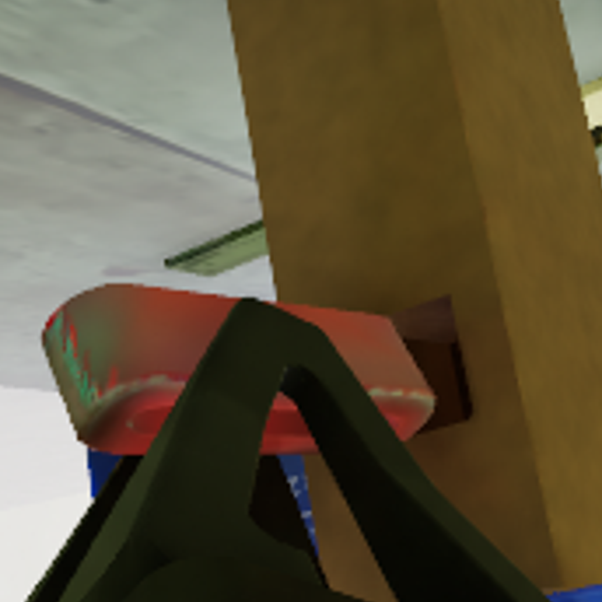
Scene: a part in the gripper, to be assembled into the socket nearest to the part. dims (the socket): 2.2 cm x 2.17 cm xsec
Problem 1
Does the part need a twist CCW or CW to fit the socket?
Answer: It needs a 24.5° twist CW.

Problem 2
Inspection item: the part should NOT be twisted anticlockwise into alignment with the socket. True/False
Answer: True

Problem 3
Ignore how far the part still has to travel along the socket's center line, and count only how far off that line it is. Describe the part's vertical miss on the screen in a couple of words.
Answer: Too far down

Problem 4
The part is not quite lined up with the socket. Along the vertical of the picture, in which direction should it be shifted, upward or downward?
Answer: Upward

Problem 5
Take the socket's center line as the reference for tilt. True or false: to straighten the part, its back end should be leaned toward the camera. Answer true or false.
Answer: true

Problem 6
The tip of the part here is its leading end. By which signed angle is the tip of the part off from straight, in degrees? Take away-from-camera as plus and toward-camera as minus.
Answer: -8.7°

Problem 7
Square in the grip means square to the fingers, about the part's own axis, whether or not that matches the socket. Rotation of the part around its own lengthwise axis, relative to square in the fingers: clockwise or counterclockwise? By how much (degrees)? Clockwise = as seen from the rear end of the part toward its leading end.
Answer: counterclockwise, 1.5 deg

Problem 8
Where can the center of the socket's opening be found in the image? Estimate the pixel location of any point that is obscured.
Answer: (408, 372)

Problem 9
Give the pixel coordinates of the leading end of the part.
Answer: (403, 388)

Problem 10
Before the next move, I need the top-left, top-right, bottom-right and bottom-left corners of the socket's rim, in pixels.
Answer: (347, 329), (449, 293), (475, 418), (368, 447)

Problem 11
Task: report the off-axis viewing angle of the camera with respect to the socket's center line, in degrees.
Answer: 33.3 deg

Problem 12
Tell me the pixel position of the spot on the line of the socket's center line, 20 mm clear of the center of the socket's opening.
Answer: (339, 365)

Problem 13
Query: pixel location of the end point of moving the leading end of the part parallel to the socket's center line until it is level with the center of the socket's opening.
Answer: (407, 388)

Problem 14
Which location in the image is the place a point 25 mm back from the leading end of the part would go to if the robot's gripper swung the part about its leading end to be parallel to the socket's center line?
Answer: (313, 381)

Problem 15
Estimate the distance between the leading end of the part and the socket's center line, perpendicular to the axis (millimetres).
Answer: 2.8 mm
